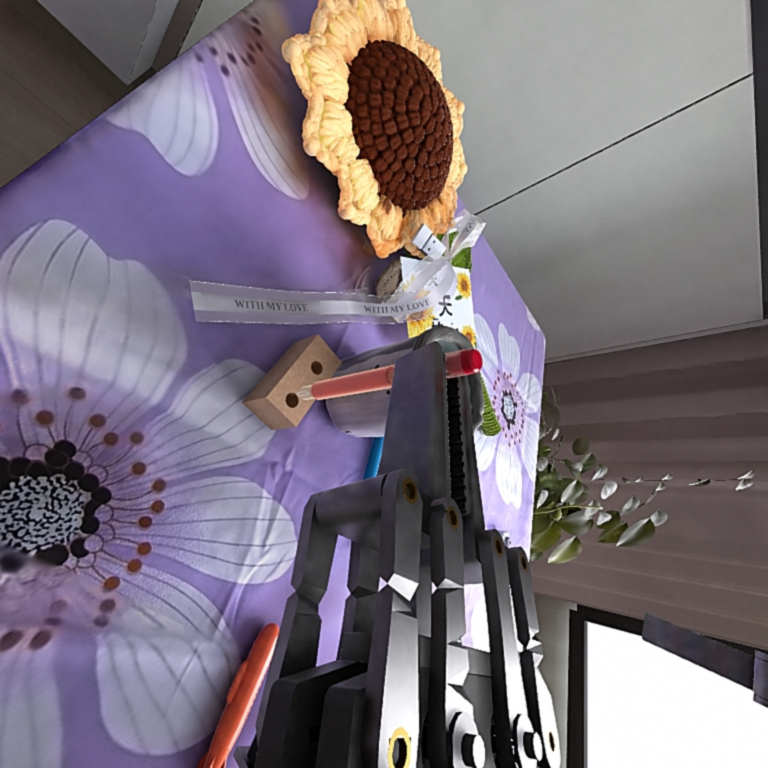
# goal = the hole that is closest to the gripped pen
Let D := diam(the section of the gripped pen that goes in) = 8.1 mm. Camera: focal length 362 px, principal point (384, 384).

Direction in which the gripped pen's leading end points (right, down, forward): [-0.73, 0.13, 0.67]
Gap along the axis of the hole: 0.45 cm
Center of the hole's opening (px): (292, 400)
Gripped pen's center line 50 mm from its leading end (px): (352, 383)
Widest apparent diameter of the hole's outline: 15 px
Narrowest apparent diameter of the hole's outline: 13 px
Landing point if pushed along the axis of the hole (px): (293, 395)
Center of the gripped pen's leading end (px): (297, 394)
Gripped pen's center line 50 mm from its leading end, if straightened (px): (352, 382)
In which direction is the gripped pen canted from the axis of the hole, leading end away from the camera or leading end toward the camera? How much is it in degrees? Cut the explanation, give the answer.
0°
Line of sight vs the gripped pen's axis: 35°
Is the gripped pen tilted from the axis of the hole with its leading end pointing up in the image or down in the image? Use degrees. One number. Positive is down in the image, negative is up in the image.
-1
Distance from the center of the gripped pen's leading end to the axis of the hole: 0.32 cm
